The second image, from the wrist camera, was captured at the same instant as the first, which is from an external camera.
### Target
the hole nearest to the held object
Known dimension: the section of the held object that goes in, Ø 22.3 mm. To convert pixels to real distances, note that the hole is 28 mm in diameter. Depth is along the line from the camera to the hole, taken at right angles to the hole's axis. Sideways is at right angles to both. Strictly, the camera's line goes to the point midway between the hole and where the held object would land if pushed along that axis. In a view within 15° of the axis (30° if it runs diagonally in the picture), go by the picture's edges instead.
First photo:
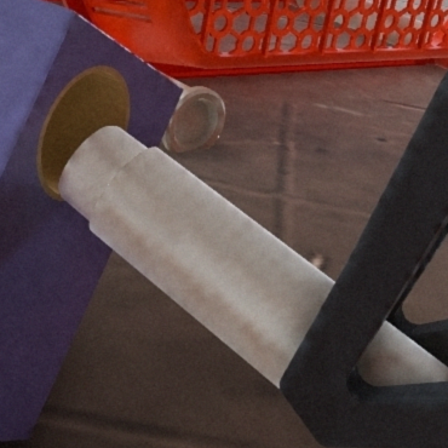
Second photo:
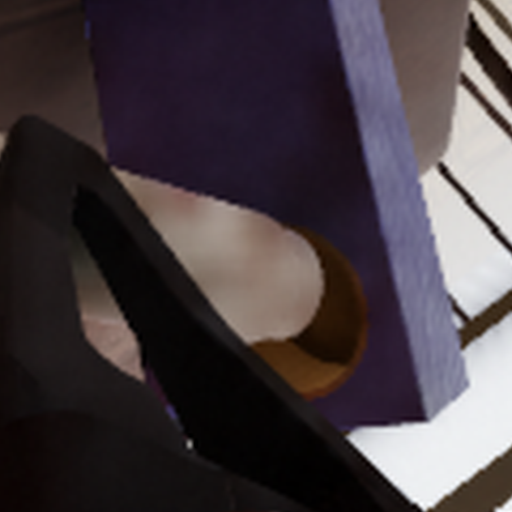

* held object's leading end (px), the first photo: [88, 160]
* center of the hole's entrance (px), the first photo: [85, 134]
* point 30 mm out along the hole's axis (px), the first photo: [201, 182]
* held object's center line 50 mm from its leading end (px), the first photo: [274, 308]
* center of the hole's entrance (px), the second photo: [285, 310]
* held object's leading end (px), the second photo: [279, 283]
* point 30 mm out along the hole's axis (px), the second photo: [222, 333]
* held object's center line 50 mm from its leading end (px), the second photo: [95, 241]
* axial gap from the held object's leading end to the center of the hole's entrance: 4.3 mm
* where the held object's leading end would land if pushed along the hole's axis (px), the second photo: [287, 281]
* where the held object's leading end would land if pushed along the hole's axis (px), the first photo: [72, 153]

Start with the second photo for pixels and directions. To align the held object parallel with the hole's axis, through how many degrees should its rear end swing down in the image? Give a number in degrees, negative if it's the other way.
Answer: +16

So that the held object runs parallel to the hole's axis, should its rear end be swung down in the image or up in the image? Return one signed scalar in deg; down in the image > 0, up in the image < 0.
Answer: +16

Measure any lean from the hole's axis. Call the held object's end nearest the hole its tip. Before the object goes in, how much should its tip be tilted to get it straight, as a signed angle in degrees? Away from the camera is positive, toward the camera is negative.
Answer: +10°

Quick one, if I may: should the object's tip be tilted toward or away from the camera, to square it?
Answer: Away

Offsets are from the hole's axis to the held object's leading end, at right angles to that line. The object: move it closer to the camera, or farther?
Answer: Farther

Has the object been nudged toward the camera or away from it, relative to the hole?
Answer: Toward it

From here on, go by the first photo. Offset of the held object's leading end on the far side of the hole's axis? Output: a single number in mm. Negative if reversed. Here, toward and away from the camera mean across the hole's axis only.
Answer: -1.7

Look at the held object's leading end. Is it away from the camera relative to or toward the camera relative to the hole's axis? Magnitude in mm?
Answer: toward, 1.7 mm
